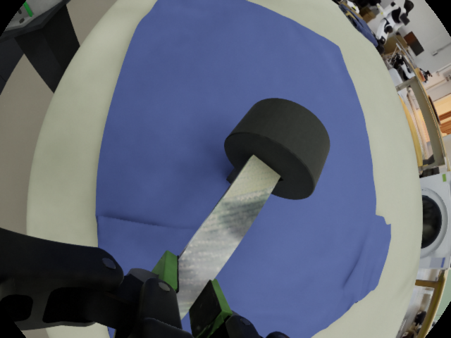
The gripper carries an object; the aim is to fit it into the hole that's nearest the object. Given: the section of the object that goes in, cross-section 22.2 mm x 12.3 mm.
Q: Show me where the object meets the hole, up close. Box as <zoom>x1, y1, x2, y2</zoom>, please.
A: <zoom>120, 110, 290, 280</zoom>
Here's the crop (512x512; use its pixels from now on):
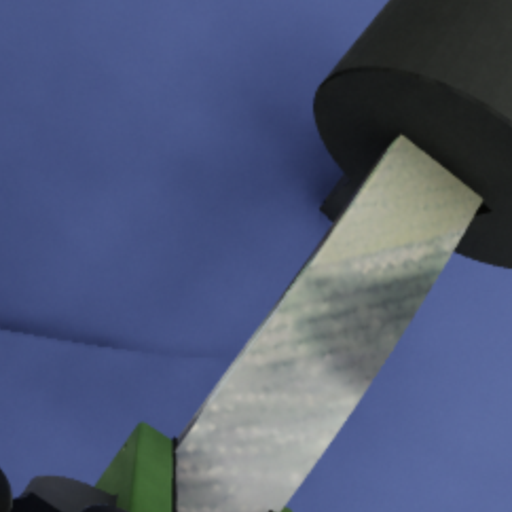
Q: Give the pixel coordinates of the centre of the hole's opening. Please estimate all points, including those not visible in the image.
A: (439, 184)
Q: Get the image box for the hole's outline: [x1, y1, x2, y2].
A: [387, 143, 493, 219]
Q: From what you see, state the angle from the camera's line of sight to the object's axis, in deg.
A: 64°
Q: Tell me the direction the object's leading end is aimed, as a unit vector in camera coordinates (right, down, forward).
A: [0.56, -0.76, 0.32]
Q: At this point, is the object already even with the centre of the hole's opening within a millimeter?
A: yes
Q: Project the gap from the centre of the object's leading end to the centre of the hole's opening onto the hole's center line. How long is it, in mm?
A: 0 mm
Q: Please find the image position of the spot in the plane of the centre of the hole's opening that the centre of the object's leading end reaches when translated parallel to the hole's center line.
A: (432, 173)
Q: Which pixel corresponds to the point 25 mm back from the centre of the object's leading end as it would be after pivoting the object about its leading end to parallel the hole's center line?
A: (371, 269)
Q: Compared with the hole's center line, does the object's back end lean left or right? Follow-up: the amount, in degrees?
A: 0°
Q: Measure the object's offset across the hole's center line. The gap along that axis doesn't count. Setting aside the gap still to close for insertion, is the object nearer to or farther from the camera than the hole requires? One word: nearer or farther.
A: nearer
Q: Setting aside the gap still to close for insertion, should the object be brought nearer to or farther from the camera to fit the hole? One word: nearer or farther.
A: farther
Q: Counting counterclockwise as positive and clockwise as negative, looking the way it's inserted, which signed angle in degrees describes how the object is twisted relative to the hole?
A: 6°
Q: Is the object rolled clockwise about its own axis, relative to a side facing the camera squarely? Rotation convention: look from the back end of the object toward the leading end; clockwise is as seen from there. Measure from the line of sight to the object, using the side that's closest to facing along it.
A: yes
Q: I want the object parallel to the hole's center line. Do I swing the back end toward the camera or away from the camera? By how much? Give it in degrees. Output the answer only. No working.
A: toward, 1°
